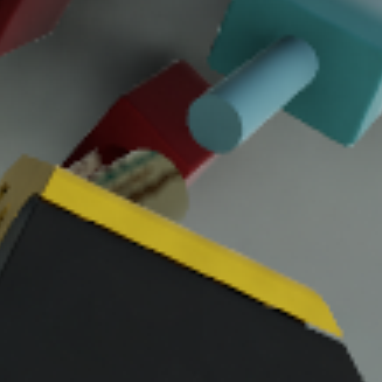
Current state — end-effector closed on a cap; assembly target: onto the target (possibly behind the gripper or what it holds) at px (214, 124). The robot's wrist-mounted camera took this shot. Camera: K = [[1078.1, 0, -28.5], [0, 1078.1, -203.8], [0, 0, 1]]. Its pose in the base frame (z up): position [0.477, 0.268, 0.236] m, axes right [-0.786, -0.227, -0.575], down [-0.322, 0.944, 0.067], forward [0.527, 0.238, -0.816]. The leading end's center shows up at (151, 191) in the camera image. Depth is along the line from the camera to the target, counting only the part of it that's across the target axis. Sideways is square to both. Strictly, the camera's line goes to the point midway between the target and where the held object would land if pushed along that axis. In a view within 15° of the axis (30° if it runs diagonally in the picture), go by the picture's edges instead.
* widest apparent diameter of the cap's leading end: 89 px
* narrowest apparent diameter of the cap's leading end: 67 px
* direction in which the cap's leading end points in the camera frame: [0.62, -0.02, 0.79]
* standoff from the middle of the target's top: 13.4 mm
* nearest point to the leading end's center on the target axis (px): (179, 152)

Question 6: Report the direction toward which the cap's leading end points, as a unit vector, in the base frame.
[-0.06, 0.03, -1.00]

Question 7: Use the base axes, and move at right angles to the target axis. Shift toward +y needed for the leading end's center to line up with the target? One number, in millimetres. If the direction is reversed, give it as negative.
-8.1

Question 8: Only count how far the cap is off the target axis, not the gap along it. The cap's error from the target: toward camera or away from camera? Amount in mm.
Away from camera, 8.3 mm.

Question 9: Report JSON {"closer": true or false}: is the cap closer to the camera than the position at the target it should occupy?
{"closer": false}

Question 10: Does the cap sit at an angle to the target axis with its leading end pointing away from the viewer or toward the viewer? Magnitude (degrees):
0°

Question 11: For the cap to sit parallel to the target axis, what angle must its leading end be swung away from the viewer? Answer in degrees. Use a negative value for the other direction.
0

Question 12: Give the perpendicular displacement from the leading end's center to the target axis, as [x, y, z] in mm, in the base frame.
[-2.4, -8.1, 0.0]

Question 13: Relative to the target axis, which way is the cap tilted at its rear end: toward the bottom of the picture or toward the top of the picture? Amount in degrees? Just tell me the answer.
up, 4°

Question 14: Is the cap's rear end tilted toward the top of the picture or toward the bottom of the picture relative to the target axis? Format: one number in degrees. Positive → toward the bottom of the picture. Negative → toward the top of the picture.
-4

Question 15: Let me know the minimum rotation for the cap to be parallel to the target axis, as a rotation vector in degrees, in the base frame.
[-1, -4, 0]
